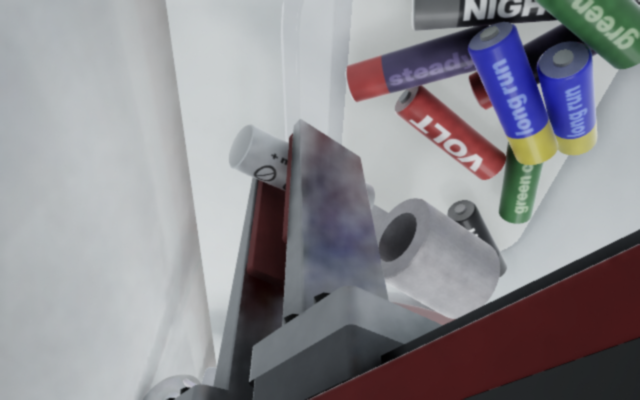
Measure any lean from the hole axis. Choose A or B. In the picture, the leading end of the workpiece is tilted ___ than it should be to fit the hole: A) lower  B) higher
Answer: B

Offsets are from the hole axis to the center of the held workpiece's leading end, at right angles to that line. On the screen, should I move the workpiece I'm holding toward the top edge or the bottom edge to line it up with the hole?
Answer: bottom

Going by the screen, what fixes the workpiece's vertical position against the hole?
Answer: Bring it lower

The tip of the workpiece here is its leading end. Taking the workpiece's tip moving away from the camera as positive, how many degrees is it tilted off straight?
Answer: 13.2°

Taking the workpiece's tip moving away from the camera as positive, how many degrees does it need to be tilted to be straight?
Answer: -13.2°

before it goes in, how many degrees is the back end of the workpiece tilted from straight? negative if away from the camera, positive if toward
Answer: +13.2°

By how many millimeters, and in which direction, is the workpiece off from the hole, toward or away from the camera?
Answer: 2.5 mm away from the camera

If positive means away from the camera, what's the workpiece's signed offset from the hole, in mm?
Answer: +2.5 mm

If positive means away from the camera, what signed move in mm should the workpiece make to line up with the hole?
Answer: -2.5 mm
